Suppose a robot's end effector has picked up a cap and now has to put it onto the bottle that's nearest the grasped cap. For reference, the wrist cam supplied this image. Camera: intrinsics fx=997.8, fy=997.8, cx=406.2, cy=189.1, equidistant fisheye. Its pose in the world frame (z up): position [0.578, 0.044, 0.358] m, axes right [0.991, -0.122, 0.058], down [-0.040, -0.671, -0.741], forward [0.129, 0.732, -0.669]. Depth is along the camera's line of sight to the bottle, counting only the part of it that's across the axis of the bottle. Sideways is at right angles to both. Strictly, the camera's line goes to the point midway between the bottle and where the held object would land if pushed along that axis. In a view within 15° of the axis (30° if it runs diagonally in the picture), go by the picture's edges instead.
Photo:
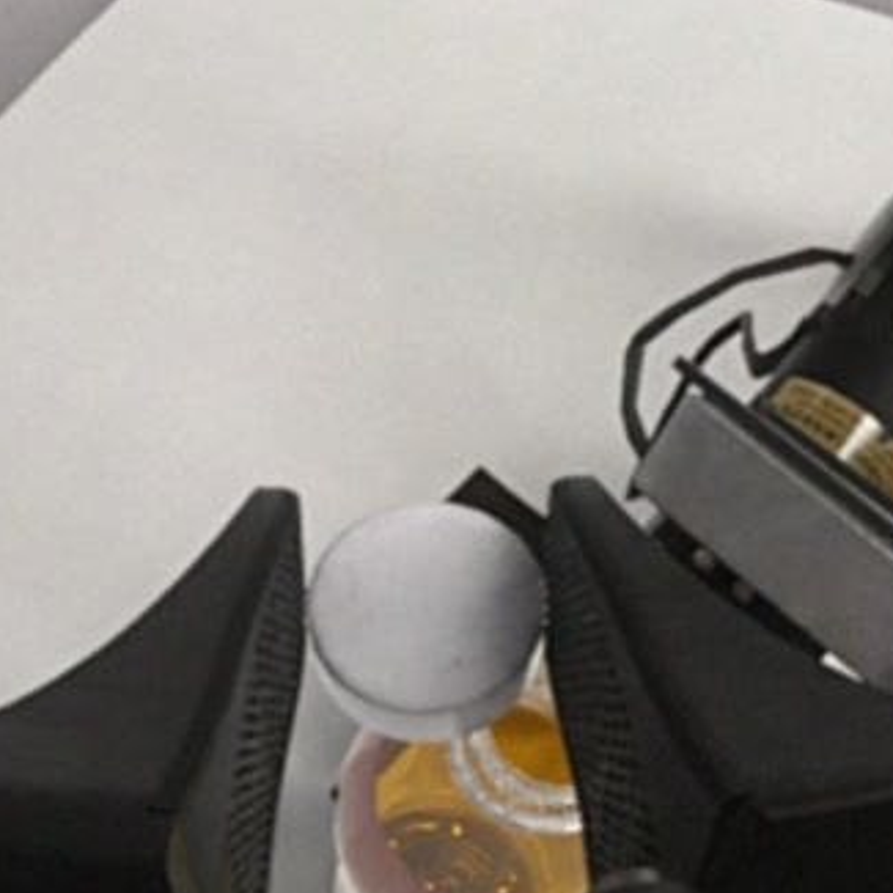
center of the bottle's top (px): (561, 715)
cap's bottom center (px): (427, 638)
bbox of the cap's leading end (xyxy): [315, 543, 540, 742]
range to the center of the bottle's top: 14.8 cm
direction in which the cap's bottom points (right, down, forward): [0.04, 0.76, 0.65]
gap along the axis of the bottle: 11.4 mm
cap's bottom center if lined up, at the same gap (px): (577, 689)
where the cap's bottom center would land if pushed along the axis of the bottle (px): (421, 667)
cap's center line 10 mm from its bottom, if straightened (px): (433, 609)

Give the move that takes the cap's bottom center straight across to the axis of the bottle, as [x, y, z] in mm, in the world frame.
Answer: [18.7, -10.0, 0.0]

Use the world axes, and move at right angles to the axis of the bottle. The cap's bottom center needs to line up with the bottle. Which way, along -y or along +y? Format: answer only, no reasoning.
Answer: -y

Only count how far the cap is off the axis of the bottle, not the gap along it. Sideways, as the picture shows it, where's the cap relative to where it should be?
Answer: Too far left

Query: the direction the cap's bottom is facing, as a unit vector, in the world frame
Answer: [0.09, -0.04, -1.00]

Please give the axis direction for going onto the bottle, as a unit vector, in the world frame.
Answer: [0.00, 0.00, -1.00]

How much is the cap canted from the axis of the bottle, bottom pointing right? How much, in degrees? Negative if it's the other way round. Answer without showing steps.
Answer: 6
